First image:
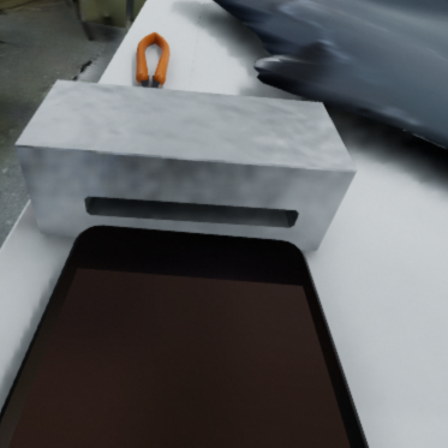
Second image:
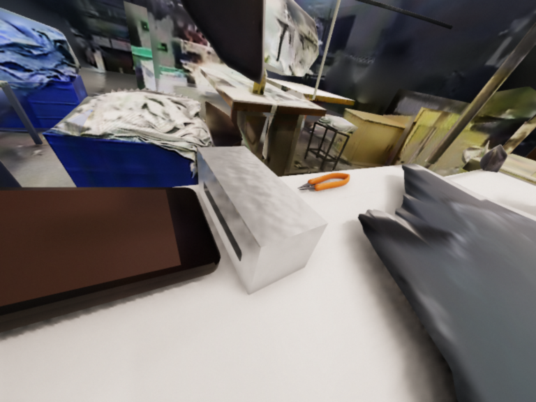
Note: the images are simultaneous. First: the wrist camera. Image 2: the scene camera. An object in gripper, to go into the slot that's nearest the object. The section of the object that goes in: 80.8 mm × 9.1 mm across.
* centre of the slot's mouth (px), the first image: (192, 212)
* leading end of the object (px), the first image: (192, 238)
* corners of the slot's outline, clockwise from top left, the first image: (83, 195), (300, 210), (293, 228), (86, 214)
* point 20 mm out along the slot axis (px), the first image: (192, 256)
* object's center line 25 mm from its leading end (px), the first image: (190, 294)
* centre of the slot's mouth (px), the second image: (218, 214)
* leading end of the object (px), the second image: (205, 221)
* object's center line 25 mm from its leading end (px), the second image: (166, 225)
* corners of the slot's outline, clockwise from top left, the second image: (203, 180), (242, 252), (240, 263), (203, 190)
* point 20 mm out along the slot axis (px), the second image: (190, 220)
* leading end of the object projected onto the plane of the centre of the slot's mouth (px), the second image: (218, 218)
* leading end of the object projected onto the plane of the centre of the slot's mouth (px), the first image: (192, 218)
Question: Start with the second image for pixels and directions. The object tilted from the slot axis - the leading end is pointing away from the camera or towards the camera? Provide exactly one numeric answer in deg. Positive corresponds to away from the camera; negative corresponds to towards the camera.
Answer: 5
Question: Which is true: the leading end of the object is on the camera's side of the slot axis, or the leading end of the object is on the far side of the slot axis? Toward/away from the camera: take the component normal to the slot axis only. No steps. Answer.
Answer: far side
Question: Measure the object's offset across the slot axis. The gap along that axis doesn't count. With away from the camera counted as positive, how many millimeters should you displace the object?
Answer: -2 mm
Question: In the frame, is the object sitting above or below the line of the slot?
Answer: Below
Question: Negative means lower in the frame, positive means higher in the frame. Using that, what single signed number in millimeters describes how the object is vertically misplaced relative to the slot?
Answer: -3 mm
